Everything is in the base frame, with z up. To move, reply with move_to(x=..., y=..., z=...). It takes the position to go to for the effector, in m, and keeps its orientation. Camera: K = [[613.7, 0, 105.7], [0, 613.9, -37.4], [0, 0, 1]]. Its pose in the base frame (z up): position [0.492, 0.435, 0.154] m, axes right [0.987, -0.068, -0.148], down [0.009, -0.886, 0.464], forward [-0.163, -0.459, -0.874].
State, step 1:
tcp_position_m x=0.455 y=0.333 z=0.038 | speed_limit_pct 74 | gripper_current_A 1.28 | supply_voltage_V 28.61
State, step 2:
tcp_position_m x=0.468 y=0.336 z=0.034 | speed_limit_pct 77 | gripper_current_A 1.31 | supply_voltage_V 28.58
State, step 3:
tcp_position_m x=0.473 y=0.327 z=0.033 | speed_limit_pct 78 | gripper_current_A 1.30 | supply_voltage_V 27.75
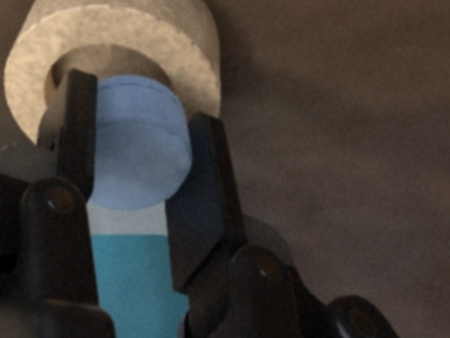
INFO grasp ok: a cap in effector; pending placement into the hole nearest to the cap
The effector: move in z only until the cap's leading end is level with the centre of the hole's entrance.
move_to(x=0.473, y=0.327, z=0.026)

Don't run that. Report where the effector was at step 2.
x=0.468 y=0.336 z=0.034

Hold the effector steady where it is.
move_to(x=0.473, y=0.327, z=0.033)
